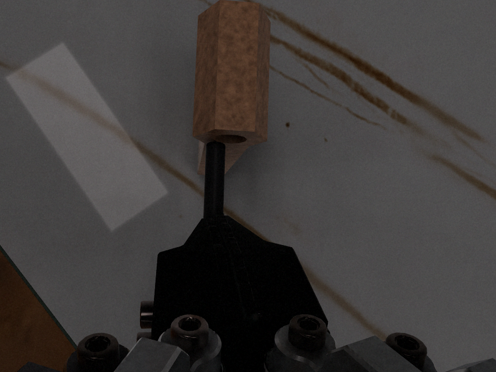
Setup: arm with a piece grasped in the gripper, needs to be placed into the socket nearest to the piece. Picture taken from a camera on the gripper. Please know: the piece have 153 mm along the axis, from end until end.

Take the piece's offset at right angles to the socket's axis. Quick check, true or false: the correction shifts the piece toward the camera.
True

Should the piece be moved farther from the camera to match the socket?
No

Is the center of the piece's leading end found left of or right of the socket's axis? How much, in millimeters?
Left, 4.1 mm

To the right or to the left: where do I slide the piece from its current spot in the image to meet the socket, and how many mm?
To the right, 4.1 mm

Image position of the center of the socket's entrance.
(230, 139)

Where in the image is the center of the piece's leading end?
(215, 143)

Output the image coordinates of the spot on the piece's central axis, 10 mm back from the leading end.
(214, 177)

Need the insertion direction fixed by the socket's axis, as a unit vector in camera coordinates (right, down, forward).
[0.04, -0.99, 0.11]

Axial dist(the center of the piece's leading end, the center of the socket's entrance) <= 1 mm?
Yes

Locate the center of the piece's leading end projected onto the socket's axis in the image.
(229, 141)

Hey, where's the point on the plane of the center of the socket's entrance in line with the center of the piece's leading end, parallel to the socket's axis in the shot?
(215, 141)

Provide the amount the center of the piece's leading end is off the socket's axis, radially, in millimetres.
5.0 mm
